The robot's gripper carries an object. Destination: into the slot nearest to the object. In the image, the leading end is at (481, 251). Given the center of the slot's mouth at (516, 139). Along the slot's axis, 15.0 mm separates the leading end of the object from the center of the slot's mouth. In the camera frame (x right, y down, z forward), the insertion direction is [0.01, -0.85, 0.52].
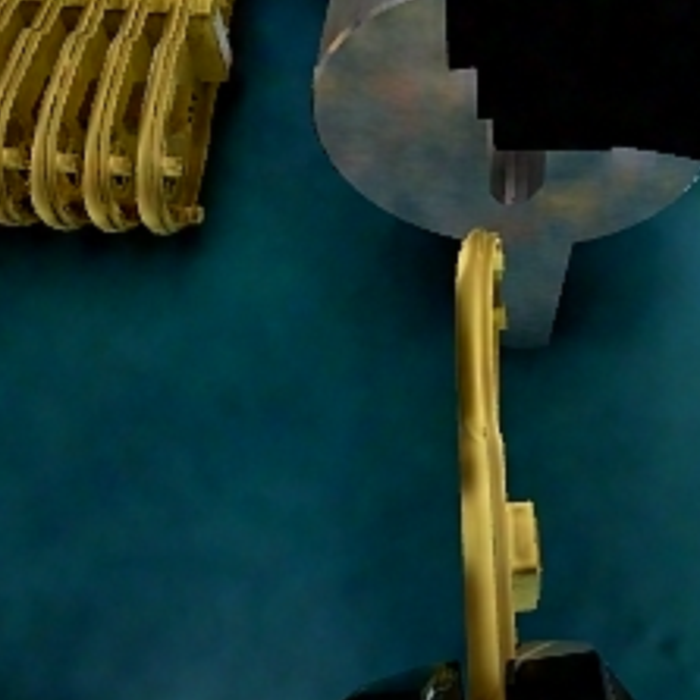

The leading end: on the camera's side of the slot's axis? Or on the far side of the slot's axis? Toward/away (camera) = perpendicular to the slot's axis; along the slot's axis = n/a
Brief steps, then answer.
Leading end at (481, 251), slot at (516, 139)
Gap along the axis ≈ 15.0 mm
Pushed straight in, it lands at (487, 172)
Its miss has a component of 34.7 px away from the camera
Scale that way ≈ 3.98 px/mm
Offset = 34.7 / 3.98 = 8.7 mm
Answer: far side

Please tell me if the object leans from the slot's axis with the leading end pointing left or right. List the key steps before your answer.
Leading end at (481, 251)
50 mm back along its center line: (501, 591)
If it were straight, that would be at (457, 593)
The difference has a component of 43.3 px right
At about 8.15 px/mm, that's 43.3 / 8.15 = 5.3 mm
Its rear end leans asin(5.3 / 50) = 6° that way, so its leading end points left
Answer: left

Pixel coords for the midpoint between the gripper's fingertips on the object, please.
(492, 681)

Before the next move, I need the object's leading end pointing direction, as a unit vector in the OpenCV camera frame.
[-0.10, -0.85, 0.52]

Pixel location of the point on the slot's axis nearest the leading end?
(512, 220)

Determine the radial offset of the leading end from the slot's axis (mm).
9.7
